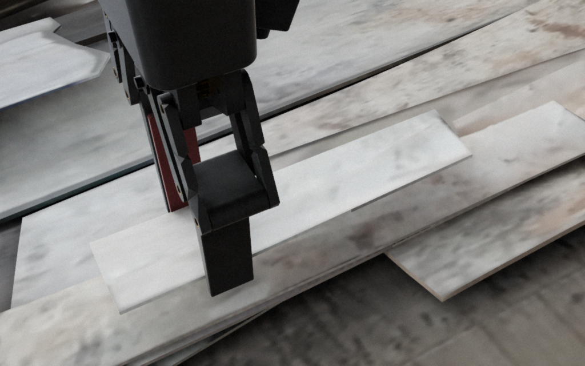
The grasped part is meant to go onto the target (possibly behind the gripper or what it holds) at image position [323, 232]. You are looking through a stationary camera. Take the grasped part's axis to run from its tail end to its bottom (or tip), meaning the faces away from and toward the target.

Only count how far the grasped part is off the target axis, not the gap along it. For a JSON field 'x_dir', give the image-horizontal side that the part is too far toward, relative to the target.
left
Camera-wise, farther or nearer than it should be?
Farther
